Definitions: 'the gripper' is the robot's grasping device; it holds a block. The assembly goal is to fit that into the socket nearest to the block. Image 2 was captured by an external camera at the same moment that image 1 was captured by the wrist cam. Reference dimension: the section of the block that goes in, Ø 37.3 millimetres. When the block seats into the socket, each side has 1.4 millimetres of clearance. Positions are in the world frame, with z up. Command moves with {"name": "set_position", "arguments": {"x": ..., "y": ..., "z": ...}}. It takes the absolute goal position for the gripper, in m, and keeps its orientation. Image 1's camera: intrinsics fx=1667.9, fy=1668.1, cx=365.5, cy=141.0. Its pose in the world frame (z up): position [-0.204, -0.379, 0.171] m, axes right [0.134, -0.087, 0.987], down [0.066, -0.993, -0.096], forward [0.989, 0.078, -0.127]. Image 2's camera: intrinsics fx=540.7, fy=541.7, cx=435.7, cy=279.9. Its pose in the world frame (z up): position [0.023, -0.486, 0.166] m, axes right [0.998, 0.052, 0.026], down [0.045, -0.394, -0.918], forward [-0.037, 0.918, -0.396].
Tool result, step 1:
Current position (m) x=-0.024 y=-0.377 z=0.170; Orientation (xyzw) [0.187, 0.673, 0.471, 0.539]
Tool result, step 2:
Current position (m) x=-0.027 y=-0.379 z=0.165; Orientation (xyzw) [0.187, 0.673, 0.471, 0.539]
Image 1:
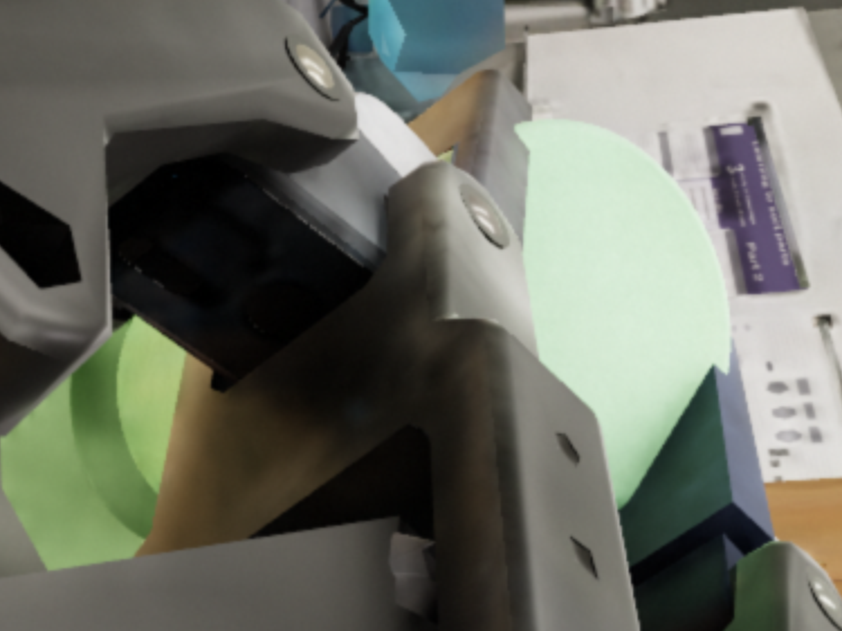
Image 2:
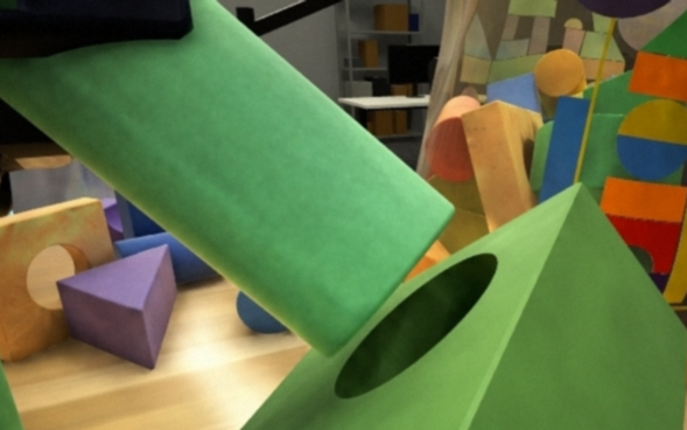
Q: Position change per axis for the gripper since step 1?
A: x=-0.003 y=-0.002 z=-0.005

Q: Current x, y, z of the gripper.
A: x=-0.027 y=-0.379 z=0.165
